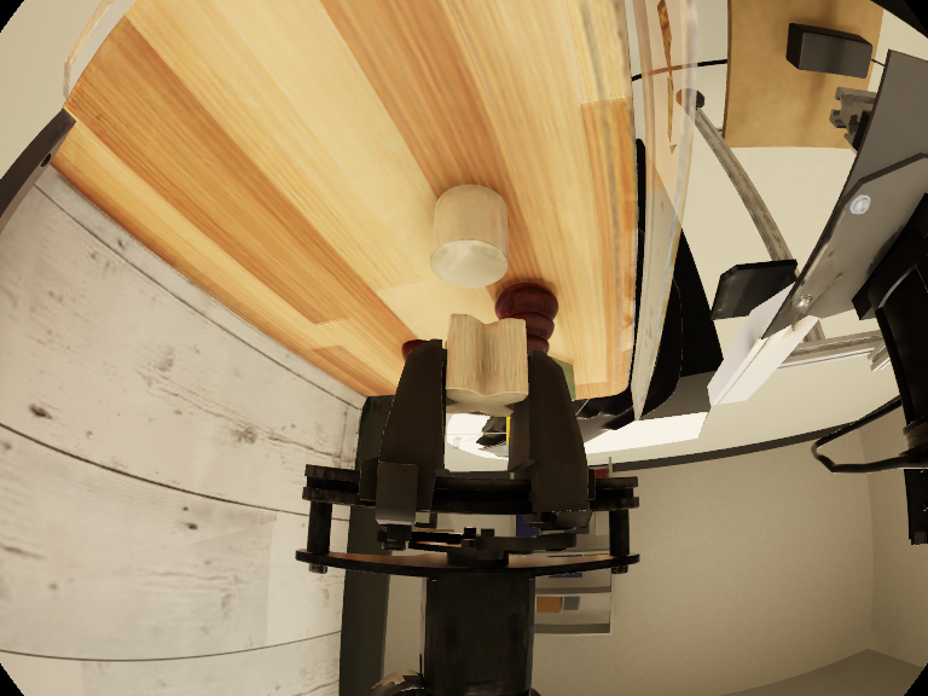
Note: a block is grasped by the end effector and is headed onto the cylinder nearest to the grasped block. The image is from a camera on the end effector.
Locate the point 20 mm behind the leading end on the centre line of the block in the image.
(481, 391)
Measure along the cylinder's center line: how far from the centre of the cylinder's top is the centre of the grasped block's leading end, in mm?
26.4 mm
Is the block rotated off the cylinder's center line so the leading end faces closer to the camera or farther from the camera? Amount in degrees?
0°
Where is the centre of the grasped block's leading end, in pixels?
(482, 334)
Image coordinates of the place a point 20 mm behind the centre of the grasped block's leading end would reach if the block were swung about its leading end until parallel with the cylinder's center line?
(481, 391)
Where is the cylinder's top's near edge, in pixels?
(469, 239)
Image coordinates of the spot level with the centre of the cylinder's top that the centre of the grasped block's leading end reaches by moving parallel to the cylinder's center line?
(483, 271)
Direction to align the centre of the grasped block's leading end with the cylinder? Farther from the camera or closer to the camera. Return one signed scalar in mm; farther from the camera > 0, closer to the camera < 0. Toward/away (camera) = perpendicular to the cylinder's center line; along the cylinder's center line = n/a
-3.2
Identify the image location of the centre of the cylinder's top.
(469, 266)
